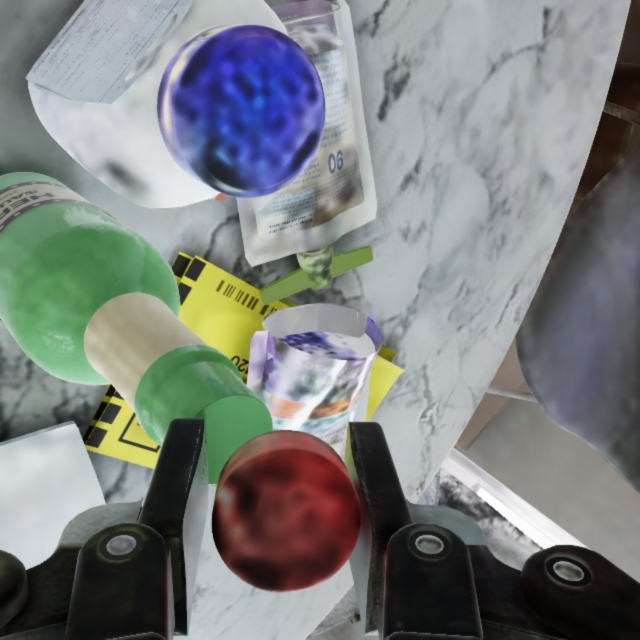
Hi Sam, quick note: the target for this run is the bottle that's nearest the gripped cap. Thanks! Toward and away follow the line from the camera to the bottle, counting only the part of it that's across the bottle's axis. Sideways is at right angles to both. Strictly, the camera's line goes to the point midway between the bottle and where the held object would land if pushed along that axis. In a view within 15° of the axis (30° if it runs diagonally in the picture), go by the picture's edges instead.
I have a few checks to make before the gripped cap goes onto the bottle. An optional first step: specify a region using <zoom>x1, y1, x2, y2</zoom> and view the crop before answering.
<zoom>120, 330, 410, 620</zoom>
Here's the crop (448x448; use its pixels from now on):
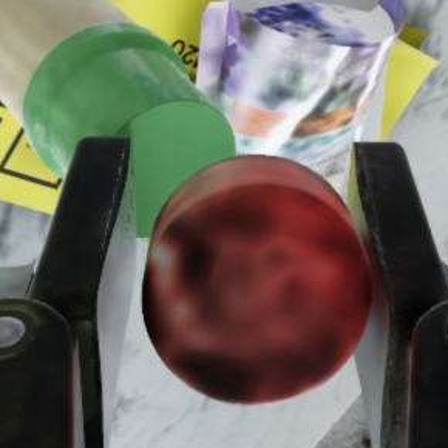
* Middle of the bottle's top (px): [168, 171]
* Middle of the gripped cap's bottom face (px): [253, 256]
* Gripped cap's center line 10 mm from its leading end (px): [259, 290]
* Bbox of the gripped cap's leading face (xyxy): [147, 153, 357, 357]
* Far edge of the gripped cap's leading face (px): [310, 338]
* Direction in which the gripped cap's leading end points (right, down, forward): [-0.11, -0.12, 0.99]
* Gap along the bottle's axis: 25 mm
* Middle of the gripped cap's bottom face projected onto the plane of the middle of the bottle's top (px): [163, 153]

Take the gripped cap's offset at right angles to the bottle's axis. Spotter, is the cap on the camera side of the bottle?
Yes

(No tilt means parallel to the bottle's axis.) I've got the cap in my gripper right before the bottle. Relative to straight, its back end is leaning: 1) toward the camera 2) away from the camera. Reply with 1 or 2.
1

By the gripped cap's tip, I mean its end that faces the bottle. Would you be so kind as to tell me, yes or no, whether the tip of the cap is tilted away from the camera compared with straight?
Yes

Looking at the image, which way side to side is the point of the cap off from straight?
Right

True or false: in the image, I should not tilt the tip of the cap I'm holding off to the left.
False
